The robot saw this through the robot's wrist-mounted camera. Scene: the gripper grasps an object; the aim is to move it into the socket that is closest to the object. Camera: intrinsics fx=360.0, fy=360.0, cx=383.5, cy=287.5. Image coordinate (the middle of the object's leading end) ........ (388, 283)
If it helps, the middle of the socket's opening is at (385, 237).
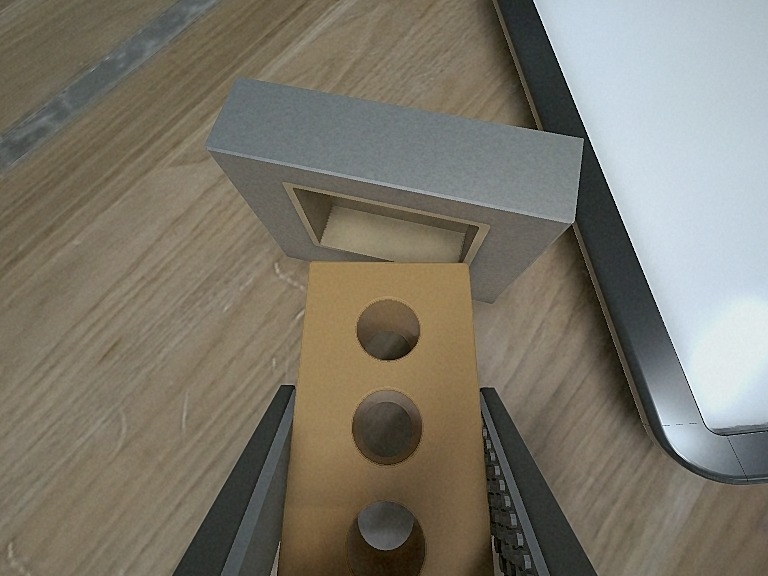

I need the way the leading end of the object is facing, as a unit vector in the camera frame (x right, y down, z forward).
[0.02, -0.92, 0.38]
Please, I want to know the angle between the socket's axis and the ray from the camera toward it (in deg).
66
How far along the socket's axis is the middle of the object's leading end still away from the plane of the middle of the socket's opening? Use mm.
11.4 mm
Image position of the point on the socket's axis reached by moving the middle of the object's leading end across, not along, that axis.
(376, 267)
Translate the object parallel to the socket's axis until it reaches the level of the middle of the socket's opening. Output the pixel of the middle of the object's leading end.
(395, 256)
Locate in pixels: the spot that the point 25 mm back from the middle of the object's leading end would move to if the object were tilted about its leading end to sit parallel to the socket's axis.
(371, 348)
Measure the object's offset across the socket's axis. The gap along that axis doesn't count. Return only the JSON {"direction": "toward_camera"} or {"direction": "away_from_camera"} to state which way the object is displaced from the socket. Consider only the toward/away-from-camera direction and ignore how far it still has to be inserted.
{"direction": "away_from_camera"}
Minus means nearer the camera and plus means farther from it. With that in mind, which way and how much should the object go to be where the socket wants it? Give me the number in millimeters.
-14.1 mm
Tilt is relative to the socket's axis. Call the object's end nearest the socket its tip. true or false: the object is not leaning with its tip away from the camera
false
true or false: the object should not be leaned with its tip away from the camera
true
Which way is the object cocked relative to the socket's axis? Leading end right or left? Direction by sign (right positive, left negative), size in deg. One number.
-13
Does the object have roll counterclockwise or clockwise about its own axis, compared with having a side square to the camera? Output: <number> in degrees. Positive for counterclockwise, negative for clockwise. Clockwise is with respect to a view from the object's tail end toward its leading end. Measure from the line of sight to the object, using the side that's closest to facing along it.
0
